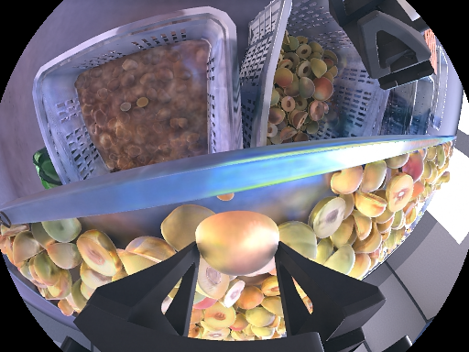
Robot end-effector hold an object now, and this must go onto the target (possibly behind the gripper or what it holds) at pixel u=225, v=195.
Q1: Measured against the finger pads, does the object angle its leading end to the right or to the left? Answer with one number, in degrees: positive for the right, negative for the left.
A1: 0

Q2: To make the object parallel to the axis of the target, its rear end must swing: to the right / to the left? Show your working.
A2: Leading end at (237, 237)
20 mm back along its center line: (238, 264)
If it were straight, that would be at (246, 262)
The difference has a component of 8.5 px to the left
At about 1.67 px/mm, that's 8.5 / 1.67 = 5.1 mm
Its rear end leans asin(5.1 / 20) = 15° that way, so its leading end points to the right
Answer: right

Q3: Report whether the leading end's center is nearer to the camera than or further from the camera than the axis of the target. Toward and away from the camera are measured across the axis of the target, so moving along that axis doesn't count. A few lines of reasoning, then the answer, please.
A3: Leading end at (237, 237), target at (225, 195)
Gap along the axis ≈ 52.3 mm
Pushed straight on, it lands at (222, 192)
Its miss has a component of 4.3 px nearer to the camera
Scale that way ≈ 0.86 px/mm
Offset = 4.3 / 0.86 = 5.0 mm
Answer: nearer
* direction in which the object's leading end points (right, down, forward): [0.00, -0.60, 0.80]
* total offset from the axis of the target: 5.1 mm
